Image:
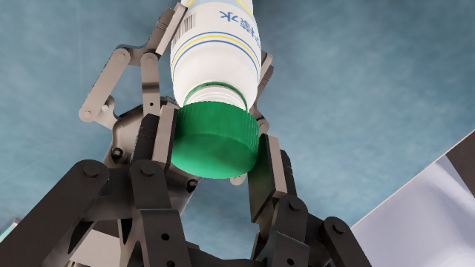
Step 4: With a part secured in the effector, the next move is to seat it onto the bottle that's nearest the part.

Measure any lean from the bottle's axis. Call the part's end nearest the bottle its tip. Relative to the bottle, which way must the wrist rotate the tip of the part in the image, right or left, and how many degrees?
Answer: Left, 5 degrees

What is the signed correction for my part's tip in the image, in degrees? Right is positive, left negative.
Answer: -5°

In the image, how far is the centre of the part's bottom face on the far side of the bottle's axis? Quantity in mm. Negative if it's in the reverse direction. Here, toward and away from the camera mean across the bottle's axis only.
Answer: -19.8

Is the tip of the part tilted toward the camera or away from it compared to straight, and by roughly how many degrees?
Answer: Toward the camera, 20°

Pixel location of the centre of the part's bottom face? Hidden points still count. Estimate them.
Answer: [215, 128]

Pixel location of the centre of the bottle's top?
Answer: [215, 125]

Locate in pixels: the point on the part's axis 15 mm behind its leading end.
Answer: [211, 155]

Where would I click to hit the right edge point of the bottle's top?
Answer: [246, 126]

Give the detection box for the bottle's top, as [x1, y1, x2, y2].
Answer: [184, 99, 245, 149]

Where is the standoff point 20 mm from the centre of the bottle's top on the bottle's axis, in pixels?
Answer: [214, 148]

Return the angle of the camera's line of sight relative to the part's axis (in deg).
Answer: 56 degrees

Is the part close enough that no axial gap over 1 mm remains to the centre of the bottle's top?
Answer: No

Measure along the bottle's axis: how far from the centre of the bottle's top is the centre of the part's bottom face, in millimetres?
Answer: 29.4 mm

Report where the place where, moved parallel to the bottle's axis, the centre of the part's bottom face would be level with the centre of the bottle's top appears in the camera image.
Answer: [215, 95]
